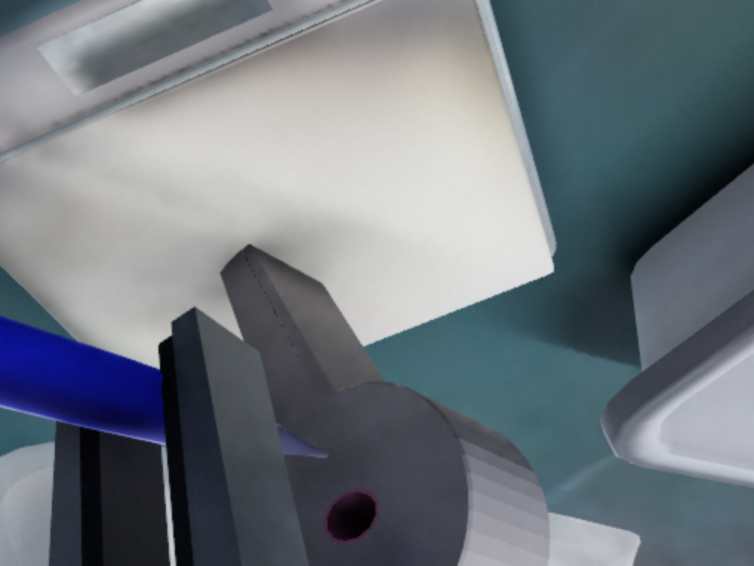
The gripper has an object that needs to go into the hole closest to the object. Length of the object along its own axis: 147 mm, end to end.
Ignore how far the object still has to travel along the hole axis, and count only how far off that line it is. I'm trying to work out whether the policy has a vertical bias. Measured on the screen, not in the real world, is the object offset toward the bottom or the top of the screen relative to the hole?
Top

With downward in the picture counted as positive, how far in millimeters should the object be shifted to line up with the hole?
+8 mm

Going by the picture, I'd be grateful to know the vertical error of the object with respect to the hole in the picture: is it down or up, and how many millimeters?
Up, 8 mm

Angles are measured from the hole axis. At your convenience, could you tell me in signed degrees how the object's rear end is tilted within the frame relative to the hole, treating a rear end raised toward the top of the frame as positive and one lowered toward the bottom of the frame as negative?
-3°

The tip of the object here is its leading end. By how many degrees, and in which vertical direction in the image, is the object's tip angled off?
3° up

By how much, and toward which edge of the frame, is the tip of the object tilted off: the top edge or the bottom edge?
3° toward the top edge

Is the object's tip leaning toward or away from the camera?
It's leaning away from the camera.

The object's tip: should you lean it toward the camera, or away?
toward

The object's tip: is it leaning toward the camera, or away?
away

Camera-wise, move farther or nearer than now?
Farther

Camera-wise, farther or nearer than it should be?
Nearer

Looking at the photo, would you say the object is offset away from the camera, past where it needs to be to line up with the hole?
No
